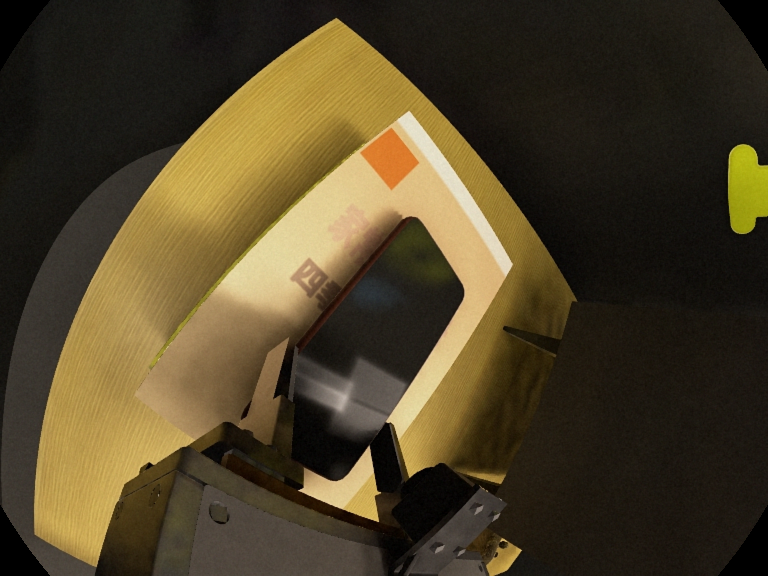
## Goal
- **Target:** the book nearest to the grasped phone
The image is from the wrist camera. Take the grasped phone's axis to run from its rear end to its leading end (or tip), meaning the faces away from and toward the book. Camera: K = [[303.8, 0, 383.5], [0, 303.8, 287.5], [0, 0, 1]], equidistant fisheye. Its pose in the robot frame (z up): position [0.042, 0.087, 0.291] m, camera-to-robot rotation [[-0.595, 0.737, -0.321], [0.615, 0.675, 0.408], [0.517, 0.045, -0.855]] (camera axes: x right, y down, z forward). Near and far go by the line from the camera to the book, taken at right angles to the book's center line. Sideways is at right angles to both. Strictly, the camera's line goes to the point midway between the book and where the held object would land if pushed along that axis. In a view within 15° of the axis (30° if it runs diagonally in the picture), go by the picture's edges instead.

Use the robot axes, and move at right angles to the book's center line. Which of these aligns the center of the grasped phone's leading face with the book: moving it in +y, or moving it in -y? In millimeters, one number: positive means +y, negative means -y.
0.6

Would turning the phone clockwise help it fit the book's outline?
No.

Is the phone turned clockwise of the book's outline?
Yes.

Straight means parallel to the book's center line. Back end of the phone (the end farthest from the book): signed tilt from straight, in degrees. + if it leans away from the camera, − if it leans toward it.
5°

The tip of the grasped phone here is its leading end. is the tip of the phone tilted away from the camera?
no

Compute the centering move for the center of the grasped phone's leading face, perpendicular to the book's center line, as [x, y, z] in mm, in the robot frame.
[-19.9, 0.6, 0.0]

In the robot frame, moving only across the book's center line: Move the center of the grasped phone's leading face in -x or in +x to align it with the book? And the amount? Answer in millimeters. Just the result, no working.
-x, 19.9 mm

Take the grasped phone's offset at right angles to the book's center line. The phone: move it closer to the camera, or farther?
Farther

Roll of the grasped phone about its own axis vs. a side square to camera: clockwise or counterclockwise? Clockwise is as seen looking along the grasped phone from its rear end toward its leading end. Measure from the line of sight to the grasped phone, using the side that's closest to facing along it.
clockwise

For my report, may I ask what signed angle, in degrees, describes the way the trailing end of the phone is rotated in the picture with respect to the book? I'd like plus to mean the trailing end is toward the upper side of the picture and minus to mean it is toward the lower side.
+4°

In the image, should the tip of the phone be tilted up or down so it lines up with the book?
up

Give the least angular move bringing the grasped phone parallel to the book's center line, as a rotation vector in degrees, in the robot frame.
[3, 6, 0]

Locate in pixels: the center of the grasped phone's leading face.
(369, 346)

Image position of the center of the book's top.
(372, 315)

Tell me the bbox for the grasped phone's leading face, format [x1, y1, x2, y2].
[233, 213, 459, 479]

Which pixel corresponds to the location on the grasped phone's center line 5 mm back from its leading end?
(374, 347)

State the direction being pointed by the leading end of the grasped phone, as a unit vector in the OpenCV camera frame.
[-0.60, 0.00, 0.80]

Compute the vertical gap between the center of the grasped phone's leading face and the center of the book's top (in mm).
21.9 mm

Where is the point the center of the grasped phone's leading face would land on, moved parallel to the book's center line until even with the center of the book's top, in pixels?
(353, 339)
